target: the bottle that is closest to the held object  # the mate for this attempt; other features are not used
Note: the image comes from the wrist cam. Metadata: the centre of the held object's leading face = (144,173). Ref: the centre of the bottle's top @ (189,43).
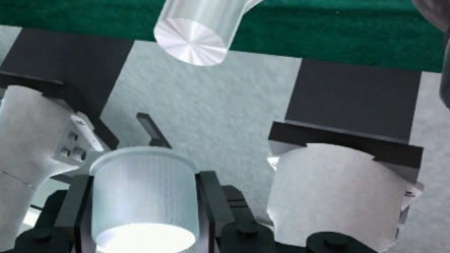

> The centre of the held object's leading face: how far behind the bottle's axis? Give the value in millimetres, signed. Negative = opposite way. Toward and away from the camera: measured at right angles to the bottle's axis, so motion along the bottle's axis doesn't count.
6.9

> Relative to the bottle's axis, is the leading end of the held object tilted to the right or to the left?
Left

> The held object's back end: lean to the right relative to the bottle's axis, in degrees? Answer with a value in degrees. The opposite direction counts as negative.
20

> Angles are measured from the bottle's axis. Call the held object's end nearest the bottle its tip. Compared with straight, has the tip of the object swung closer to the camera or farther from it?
farther

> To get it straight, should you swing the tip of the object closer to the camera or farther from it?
closer

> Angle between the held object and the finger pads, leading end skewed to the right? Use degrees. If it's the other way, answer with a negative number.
0

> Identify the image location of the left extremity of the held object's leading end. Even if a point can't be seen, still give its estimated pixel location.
(89,169)

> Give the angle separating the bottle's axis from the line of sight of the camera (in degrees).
59

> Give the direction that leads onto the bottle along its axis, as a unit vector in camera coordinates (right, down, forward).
[0.36, -0.86, 0.37]

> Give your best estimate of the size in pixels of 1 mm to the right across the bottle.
3.0

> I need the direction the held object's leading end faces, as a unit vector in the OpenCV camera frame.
[-0.01, -0.83, 0.56]

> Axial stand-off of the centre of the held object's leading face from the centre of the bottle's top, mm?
45.7 mm

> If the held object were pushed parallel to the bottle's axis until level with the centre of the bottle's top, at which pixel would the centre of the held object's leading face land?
(191,55)

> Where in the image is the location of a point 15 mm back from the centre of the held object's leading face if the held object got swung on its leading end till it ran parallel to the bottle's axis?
(126,217)
